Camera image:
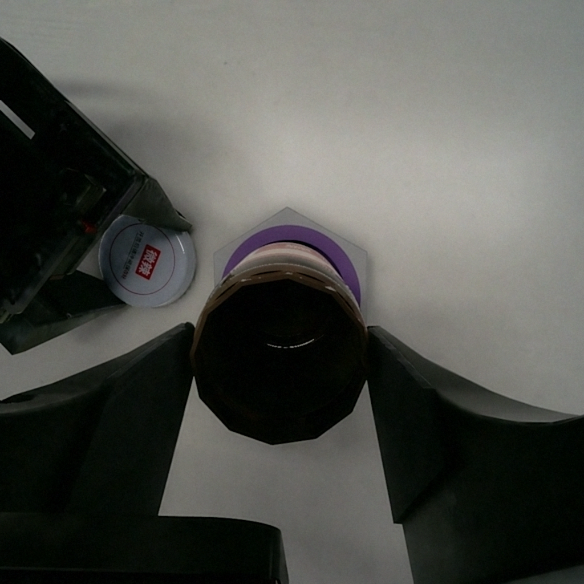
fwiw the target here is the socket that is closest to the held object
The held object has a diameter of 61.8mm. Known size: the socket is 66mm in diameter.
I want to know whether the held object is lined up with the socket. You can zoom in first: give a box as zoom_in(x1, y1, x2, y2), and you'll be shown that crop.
zoom_in(110, 190, 380, 460)
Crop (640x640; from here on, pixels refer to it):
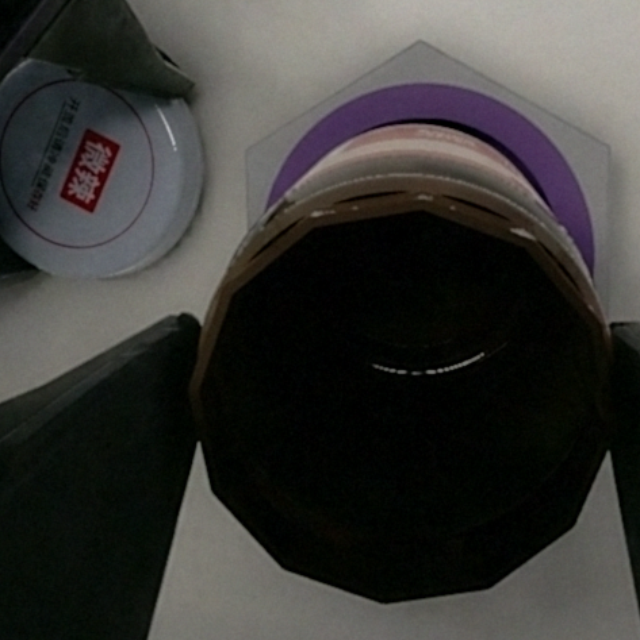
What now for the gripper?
Tilt the held object's rear end 11° left and 5° up in the image, pivoting on its leading end. Then slide it straight in.
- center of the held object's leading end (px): (414, 259)
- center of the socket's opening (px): (422, 254)
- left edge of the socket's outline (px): (291, 251)
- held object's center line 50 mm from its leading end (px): (410, 316)
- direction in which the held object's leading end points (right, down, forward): [0.00, -0.19, 0.98]
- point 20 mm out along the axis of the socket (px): (404, 265)
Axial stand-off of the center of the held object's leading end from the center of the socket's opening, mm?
Hard to tell when looking along the axis: probably 0 to 15 mm. A side view would settle it.
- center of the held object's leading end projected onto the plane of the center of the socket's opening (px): (424, 253)
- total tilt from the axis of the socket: 12°
